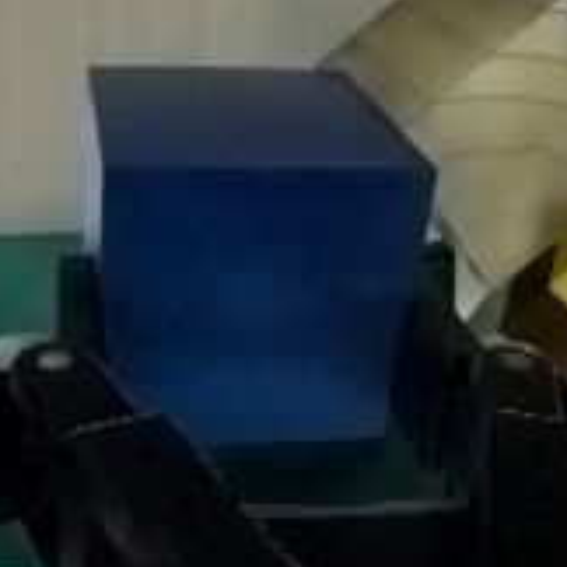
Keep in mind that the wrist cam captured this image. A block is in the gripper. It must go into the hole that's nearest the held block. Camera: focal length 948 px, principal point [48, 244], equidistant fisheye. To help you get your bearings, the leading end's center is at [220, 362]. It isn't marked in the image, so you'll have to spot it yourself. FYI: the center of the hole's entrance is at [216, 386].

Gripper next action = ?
Roll the block 4° counterclockwise, as seen from its tail end. Then push it straight in.
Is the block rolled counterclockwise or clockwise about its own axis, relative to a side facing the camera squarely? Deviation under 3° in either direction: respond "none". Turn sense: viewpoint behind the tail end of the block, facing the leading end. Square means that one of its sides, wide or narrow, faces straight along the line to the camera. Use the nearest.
Counterclockwise
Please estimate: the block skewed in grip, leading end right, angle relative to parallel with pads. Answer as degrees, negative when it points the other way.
0
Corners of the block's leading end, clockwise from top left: [82, 296], [315, 294], [382, 438], [94, 447]
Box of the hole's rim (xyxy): [71, 312, 384, 482]
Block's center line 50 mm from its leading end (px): [244, 120]
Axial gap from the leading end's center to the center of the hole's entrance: 6.3 mm
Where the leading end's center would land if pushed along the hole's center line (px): [217, 387]
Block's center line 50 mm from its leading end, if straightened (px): [243, 119]
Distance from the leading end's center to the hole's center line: 0.4 mm
